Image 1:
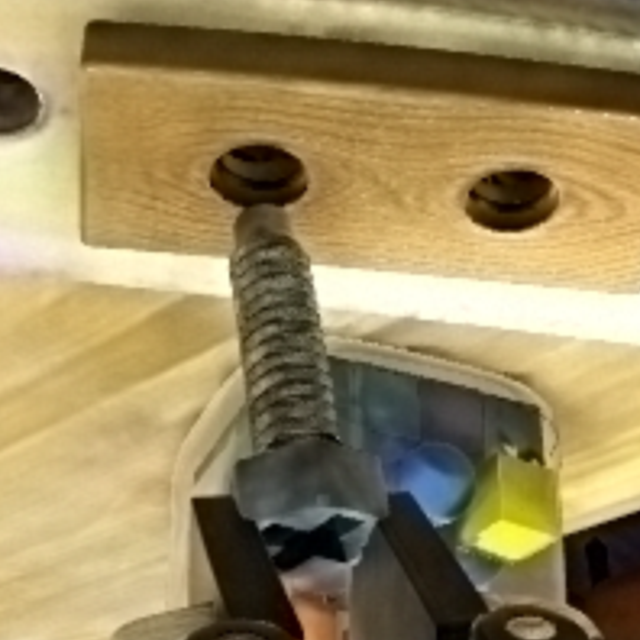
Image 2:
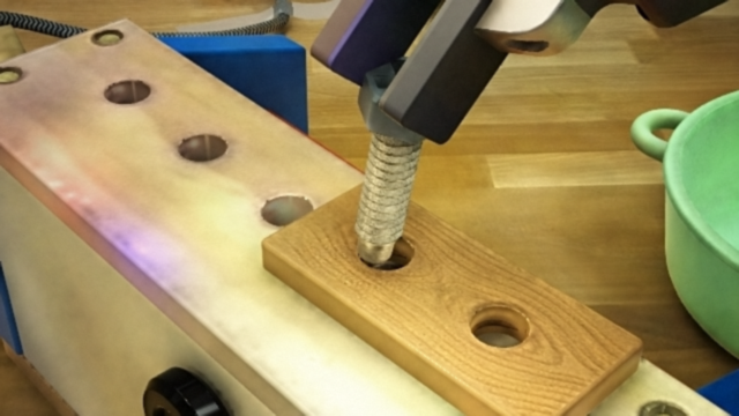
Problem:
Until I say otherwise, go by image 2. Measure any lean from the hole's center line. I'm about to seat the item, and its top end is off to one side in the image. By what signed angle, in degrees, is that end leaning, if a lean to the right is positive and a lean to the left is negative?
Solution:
8°

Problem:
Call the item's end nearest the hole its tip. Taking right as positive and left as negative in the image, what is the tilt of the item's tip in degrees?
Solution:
-8°

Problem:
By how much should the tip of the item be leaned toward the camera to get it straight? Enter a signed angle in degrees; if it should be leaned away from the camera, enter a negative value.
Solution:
4°

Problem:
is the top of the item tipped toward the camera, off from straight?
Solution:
yes

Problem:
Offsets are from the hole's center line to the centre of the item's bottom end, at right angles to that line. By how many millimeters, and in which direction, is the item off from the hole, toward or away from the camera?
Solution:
4.4 mm toward the camera

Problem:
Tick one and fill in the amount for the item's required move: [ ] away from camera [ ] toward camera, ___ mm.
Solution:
Away from camera, 4.4 mm

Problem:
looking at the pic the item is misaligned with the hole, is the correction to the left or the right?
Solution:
to the right
